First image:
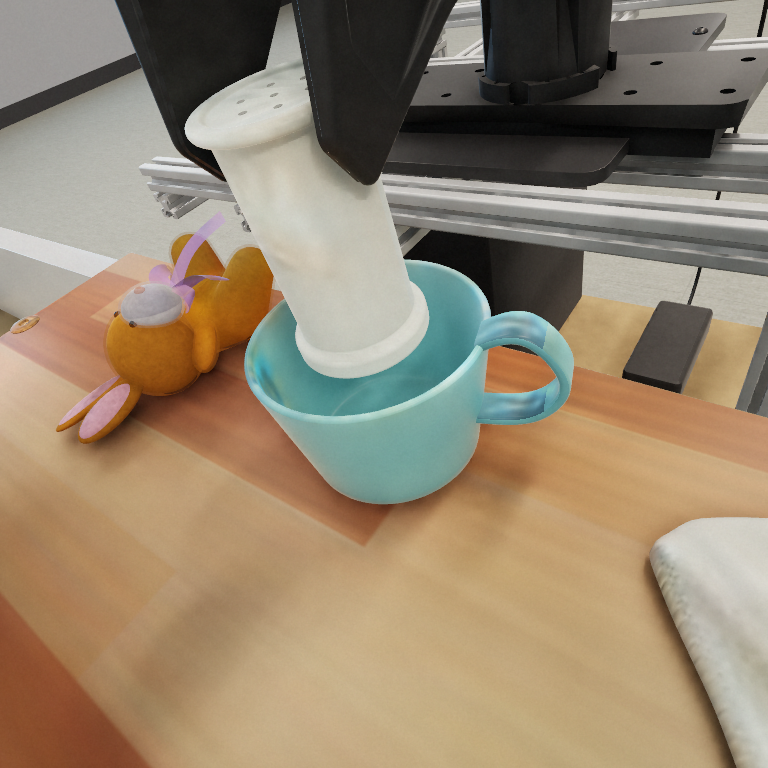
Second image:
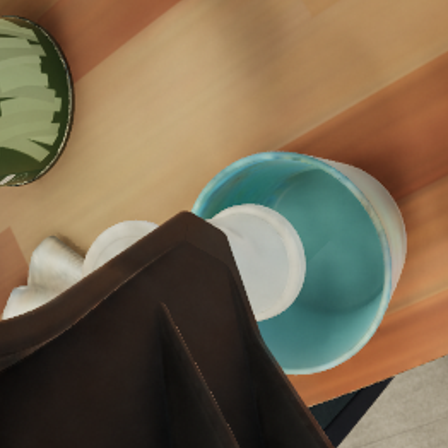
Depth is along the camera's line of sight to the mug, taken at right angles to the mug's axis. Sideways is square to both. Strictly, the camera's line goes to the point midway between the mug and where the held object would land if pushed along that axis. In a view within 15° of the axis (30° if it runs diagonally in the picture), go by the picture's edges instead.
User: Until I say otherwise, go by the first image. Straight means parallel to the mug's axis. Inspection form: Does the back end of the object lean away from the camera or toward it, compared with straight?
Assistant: The back end leans 2° toward the camera.

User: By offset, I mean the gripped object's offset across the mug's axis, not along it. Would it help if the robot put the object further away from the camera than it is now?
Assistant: Yes

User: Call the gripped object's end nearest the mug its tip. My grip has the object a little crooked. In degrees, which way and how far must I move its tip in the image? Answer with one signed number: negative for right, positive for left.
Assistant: 3°

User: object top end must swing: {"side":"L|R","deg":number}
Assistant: {"side":"R","deg":3}

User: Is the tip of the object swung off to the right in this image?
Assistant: Yes.
